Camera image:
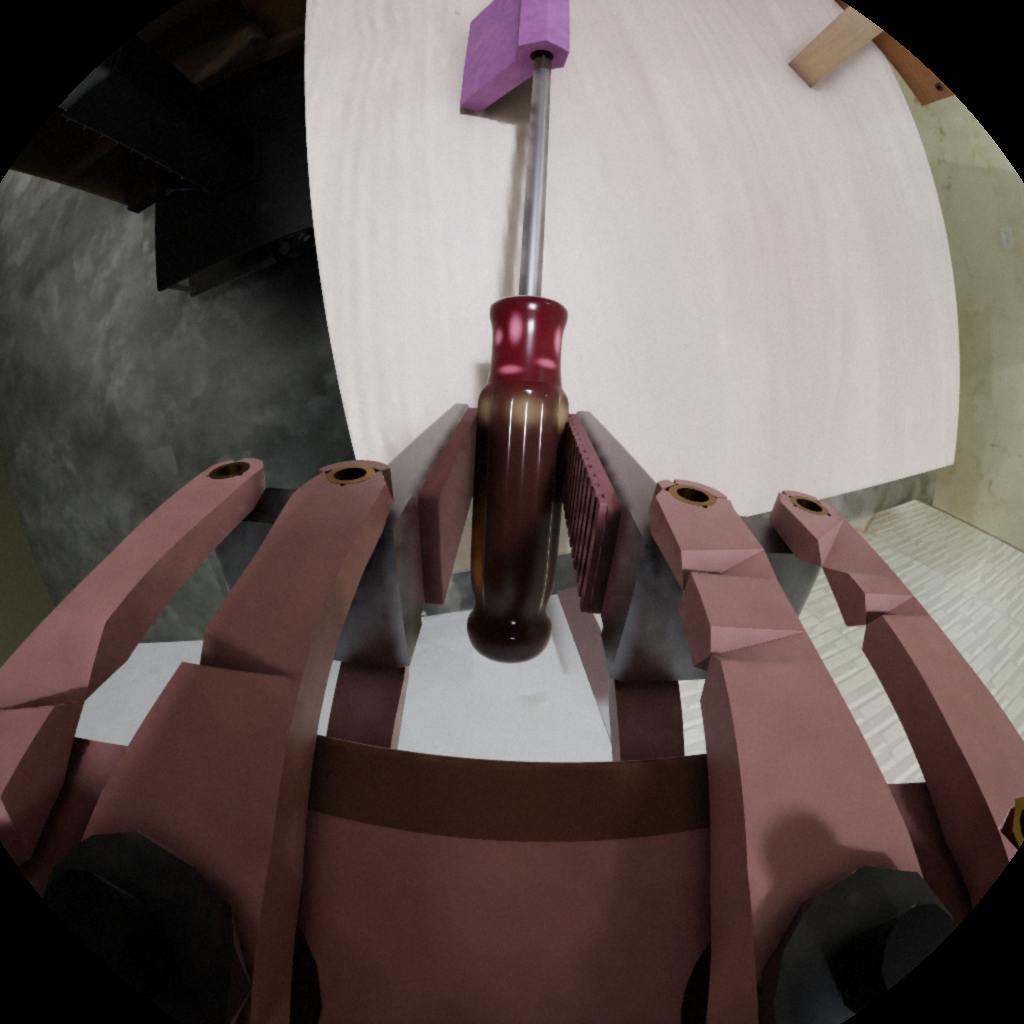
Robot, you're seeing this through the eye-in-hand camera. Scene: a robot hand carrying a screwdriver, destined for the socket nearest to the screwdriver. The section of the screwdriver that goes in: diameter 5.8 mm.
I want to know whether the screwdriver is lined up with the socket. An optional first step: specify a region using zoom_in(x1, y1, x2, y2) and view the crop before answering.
zoom_in(490, 40, 590, 140)
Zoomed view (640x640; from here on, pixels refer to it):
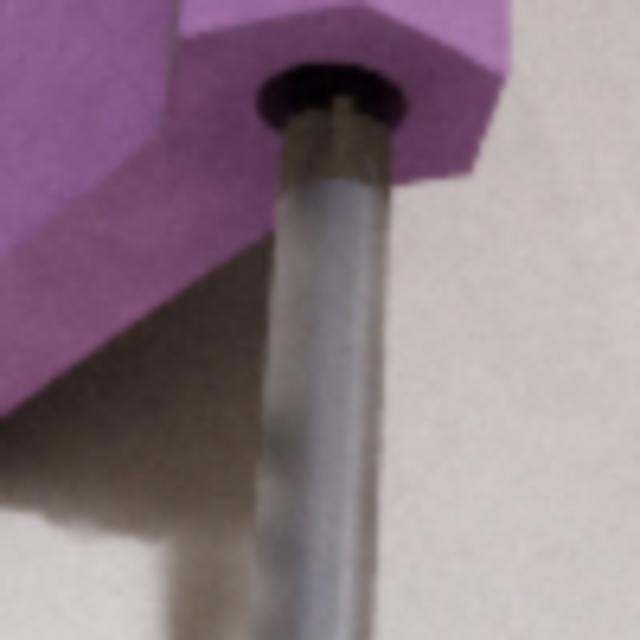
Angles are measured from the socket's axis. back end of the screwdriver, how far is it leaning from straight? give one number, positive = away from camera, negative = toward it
-10°
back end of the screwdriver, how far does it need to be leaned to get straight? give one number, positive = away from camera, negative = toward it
+10°
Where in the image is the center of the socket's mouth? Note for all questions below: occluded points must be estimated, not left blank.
(331, 105)
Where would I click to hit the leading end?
(338, 118)
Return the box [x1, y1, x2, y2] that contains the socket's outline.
[254, 61, 408, 147]
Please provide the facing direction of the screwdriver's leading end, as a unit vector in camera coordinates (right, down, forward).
[0.06, -0.99, -0.16]
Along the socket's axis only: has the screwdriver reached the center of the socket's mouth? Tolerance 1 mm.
Yes
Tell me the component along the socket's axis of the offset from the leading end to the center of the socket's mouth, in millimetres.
1 mm
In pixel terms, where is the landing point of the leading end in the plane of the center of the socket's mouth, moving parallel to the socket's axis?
(339, 107)
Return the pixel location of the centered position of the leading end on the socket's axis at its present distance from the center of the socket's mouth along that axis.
(331, 116)
